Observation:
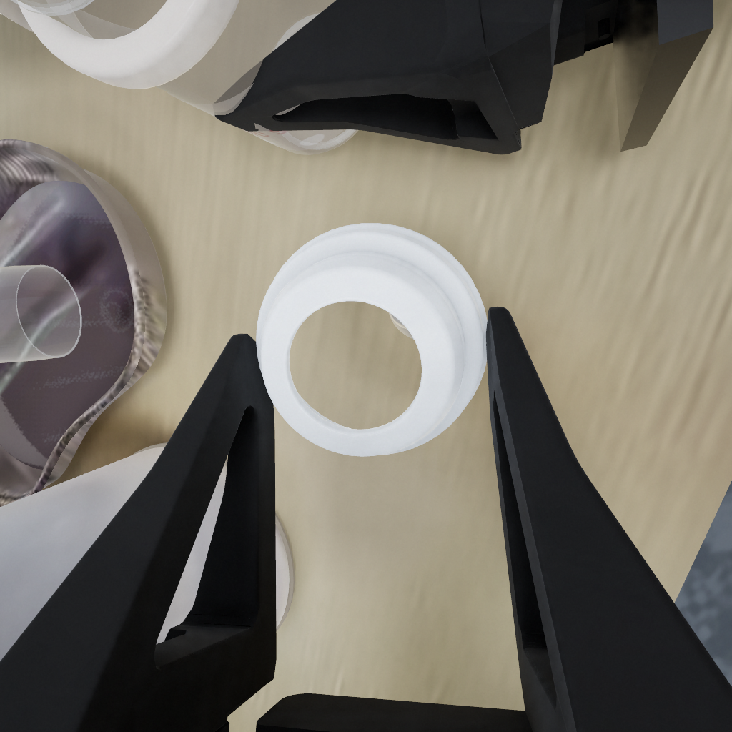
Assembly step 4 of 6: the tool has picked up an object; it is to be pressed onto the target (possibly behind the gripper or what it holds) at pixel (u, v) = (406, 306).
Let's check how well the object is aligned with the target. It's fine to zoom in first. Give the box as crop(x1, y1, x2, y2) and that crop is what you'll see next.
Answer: crop(210, 150, 560, 500)
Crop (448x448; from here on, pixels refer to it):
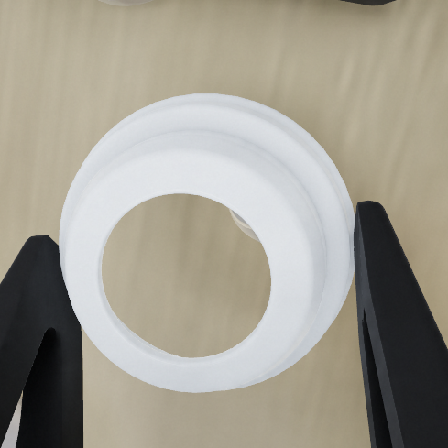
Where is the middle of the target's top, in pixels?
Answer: (251, 200)
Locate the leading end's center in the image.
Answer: (207, 243)
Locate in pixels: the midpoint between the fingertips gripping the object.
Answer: (199, 232)
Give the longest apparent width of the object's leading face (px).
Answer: 288
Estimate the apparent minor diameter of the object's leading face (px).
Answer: 276
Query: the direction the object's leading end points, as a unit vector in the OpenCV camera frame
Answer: [0.16, -0.28, 0.95]
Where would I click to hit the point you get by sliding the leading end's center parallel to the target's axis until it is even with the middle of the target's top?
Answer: (227, 235)
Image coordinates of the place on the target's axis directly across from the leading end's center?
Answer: (234, 205)
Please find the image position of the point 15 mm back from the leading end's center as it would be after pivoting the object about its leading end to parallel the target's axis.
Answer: (175, 257)
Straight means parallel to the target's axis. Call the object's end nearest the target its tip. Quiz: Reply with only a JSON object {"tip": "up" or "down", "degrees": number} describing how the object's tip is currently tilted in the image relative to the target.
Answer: {"tip": "up", "degrees": 8.5}
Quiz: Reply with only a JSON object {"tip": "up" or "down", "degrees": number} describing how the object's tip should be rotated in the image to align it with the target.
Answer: {"tip": "down", "degrees": 8.5}
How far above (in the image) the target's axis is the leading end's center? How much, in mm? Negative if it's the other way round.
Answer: -5
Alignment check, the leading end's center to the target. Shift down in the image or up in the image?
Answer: up
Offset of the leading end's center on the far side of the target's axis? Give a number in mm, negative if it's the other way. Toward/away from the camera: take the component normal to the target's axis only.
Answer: +7
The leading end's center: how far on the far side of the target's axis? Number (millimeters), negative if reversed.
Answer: +7
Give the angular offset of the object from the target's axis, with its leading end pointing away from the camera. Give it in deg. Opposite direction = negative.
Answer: +8.7
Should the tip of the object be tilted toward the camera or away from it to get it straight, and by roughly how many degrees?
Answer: Toward the camera, 8.7°
